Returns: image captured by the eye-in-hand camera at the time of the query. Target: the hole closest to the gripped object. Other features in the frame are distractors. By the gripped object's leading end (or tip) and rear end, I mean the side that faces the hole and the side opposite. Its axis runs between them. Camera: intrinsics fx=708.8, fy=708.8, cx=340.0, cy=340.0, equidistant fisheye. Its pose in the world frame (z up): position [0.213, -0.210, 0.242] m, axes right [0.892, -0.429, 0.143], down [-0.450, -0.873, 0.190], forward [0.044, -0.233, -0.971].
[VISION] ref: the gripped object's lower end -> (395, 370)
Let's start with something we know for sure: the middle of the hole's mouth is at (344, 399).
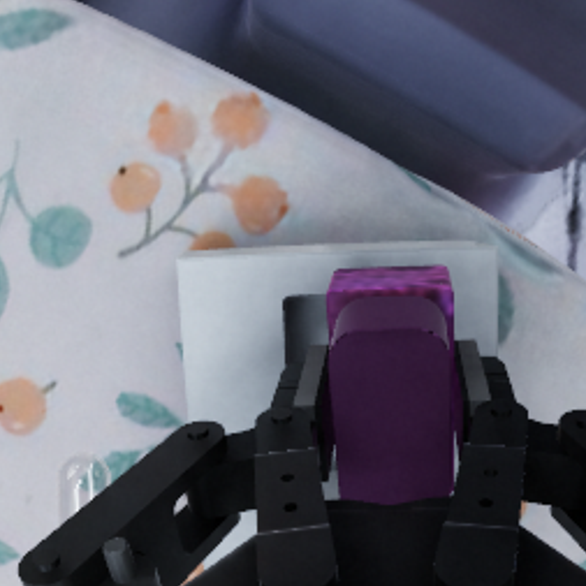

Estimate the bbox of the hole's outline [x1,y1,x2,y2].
[282, 290, 400, 502]

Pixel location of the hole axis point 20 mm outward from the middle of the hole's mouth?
(354, 419)

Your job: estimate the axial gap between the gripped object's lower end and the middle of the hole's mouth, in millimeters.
10.4

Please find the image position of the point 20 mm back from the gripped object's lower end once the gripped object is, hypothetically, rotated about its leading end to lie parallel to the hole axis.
(411, 388)

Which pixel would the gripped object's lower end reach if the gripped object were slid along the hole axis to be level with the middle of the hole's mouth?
(387, 362)

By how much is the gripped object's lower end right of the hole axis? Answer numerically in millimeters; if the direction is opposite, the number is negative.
13.6

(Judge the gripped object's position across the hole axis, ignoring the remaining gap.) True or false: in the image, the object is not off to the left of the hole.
True

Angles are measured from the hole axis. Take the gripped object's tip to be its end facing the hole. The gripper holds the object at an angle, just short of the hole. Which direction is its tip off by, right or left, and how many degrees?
Right, 12.8 degrees

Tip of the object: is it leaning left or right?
Right.

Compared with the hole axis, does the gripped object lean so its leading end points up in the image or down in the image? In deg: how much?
12.1° up

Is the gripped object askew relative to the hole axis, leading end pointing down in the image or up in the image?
Up

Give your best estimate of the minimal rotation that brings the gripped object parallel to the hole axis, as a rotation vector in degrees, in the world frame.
[-5, 17, 0]

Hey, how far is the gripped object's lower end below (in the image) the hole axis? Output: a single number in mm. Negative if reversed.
-11.2

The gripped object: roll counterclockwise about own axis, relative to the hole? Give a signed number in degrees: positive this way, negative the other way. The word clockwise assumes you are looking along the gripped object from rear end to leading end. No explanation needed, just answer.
2.7

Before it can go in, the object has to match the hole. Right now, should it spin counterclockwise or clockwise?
clockwise

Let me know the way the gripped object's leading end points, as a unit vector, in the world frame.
[0.29, 0.09, -0.95]
